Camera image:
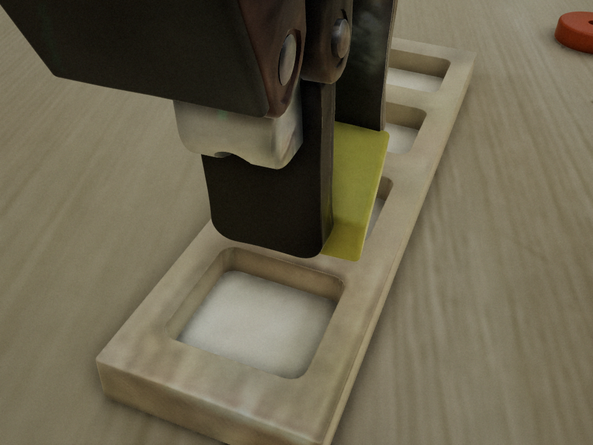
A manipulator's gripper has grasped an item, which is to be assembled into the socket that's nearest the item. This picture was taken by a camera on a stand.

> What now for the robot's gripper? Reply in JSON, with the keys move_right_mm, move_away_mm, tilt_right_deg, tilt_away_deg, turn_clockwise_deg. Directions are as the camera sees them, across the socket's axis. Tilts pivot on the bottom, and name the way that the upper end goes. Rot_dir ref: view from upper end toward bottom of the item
{"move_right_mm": -9.9, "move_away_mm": -1.2, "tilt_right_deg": -1, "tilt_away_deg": 5, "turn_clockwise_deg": 7}
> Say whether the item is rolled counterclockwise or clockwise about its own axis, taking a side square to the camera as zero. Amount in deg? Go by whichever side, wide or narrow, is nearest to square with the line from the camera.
clockwise, 10.6°
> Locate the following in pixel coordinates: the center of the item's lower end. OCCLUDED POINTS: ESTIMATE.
[305, 198]
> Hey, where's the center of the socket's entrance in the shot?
[259, 305]
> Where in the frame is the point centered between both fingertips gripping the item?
[307, 184]
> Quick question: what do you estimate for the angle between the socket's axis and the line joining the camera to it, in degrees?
43.3°
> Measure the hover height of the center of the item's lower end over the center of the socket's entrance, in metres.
0.0325 m
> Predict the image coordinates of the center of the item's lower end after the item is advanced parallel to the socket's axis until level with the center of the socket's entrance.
[298, 302]
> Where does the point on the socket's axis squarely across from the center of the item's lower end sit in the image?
[259, 200]
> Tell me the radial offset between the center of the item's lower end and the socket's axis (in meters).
0.0100 m
